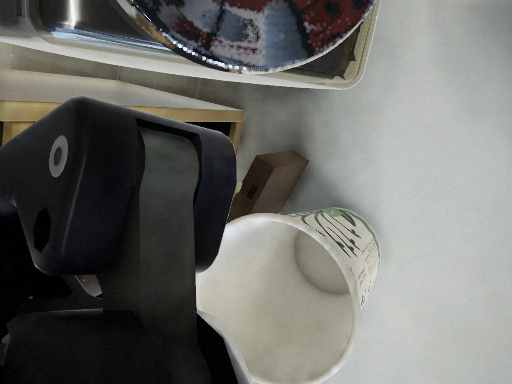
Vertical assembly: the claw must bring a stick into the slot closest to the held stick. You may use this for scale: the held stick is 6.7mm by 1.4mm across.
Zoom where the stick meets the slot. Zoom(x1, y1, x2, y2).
zoom(190, 150, 290, 250)
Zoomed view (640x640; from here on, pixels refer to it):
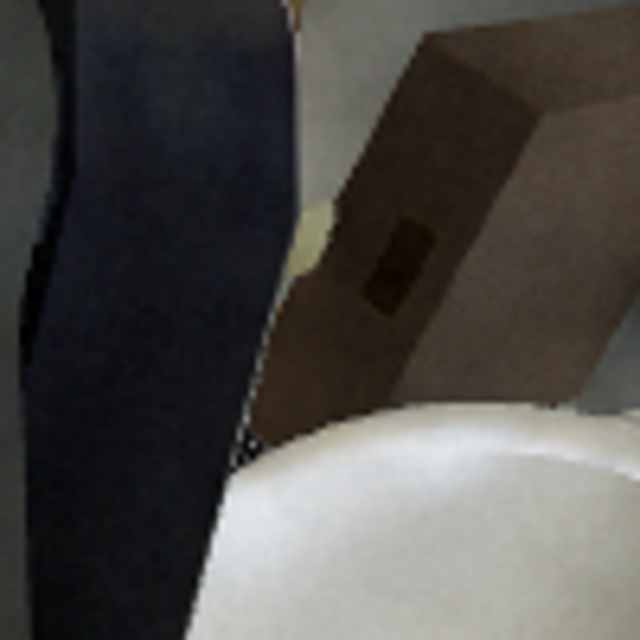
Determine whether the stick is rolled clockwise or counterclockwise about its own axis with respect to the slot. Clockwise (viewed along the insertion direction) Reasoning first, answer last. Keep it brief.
Across its leading end, its midline runs from (312, 265) to (333, 198)
Matched to the slot, that would run from (307, 262) to (339, 201)
So it's rolled about 10° counterclockwise
Final answer: counterclockwise
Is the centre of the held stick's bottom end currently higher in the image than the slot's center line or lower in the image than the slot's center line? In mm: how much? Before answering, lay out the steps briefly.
Leading end at (322, 232), slot at (398, 266)
Gap along the axis ≈ 16.7 mm
Pushed straight in, it lands at (405, 212)
Its miss has a component of 51.0 px toward the top of the picture
Scale that way ≈ 10.71 px/mm
Offset = 51.0 / 10.71 = 4.8 mm
Final answer: higher, 4.8 mm
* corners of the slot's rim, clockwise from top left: (403, 211), (439, 236), (393, 321), (358, 296)
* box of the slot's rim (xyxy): [358, 211, 439, 321]
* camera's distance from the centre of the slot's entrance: 30.3 cm
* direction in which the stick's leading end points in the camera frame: [0.44, -0.12, 0.89]
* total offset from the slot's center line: 5.2 mm
